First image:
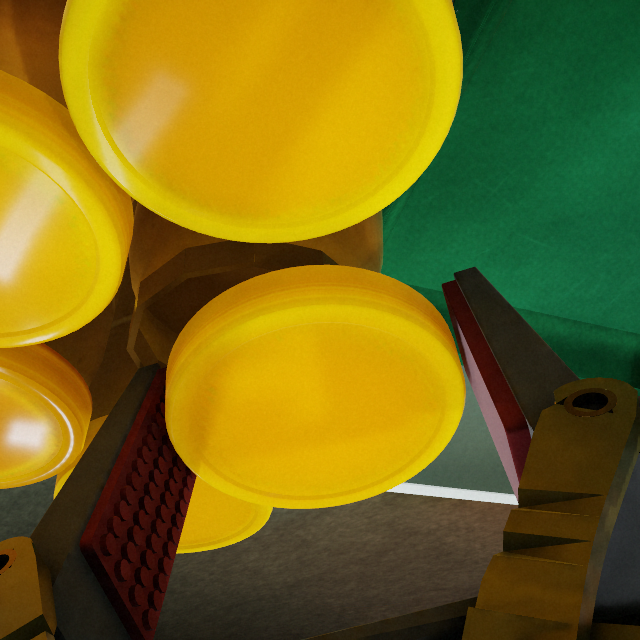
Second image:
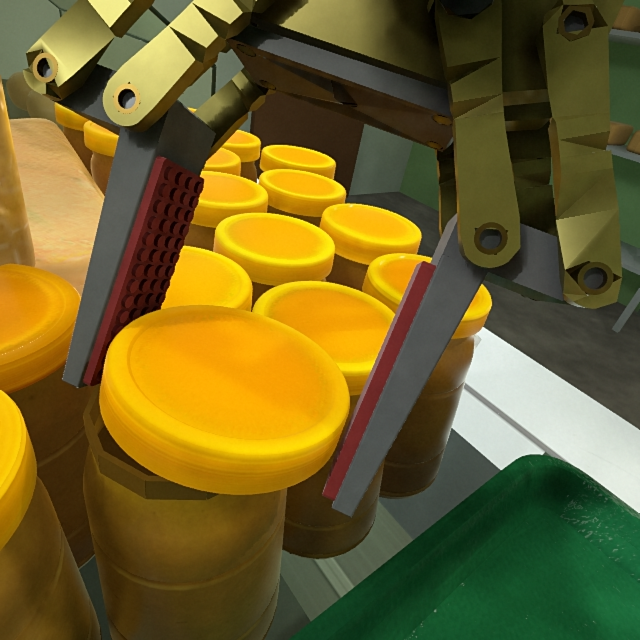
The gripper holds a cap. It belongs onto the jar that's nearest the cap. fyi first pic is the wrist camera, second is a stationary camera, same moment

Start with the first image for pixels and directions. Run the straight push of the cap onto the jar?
Not yet. Tilt the cap's back end 2 deg to the left and 9 deg further from the camera, pivoting on its leading end. Shift the cap 12.5 mm to the left and 1.1 mm further from the camera. Then push it straight on.
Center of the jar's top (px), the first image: (252, 350)
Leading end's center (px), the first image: (313, 382)
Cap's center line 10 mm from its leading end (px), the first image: (318, 419)
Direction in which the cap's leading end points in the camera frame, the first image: [-0.10, -0.64, 0.76]
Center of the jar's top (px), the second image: (191, 400)
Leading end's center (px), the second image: (229, 396)
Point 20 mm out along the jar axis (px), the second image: (193, 342)
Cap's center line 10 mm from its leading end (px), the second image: (238, 365)
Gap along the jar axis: 9.6 mm
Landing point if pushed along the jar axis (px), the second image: (226, 423)
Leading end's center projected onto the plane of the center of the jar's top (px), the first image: (311, 346)

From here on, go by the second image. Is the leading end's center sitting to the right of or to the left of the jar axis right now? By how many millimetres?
Right, 9.6 mm

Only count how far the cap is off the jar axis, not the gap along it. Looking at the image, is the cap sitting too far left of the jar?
No

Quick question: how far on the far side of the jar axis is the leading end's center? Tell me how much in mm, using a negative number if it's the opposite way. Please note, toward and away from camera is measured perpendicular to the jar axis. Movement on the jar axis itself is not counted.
-8.0

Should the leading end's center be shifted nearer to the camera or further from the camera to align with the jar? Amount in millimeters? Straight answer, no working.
Further, 8.0 mm
